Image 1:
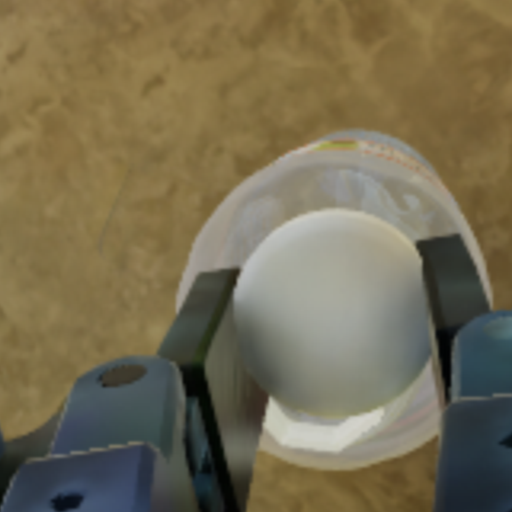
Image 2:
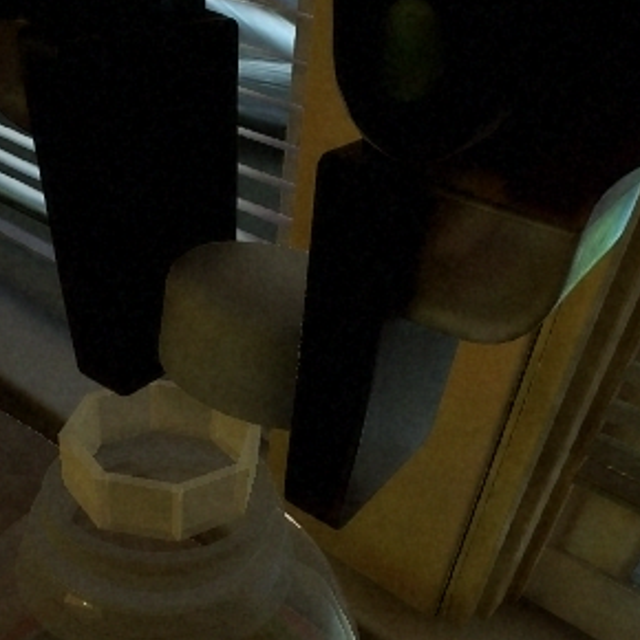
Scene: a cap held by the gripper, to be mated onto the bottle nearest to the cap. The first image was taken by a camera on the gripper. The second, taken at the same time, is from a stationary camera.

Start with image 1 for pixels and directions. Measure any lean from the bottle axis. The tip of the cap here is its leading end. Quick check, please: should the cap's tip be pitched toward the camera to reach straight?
Yes

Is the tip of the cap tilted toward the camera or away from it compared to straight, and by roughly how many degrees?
Away from the camera, 4°

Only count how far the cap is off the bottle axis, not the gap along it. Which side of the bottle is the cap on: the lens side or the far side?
the lens side

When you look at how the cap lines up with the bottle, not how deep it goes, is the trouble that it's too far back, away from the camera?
No

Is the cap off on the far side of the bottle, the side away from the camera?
No
